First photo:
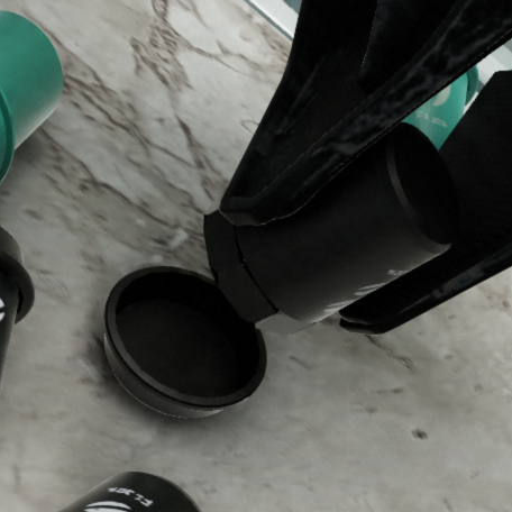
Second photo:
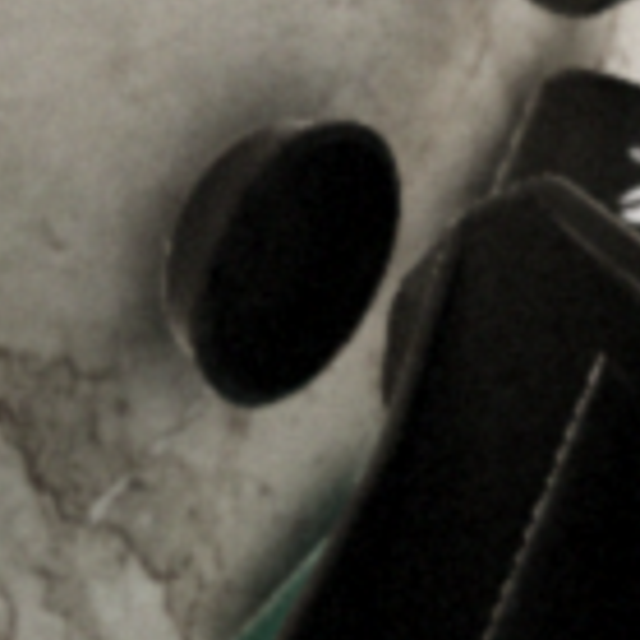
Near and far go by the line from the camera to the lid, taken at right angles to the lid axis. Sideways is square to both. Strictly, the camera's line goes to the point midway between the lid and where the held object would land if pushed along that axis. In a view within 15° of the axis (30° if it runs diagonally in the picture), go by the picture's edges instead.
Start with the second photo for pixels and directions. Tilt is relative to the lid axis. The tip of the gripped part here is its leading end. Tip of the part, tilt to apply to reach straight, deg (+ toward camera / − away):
25°

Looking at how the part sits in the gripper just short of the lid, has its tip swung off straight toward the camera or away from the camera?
Its tip has swung 25° away from the camera.

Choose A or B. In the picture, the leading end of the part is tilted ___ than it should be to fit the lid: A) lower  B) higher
A

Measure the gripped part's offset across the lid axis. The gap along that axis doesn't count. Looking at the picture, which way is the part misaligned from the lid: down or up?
Up

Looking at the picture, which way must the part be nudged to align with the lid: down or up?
Down

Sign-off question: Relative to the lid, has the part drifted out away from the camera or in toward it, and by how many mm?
In toward the camera, 2.9 mm
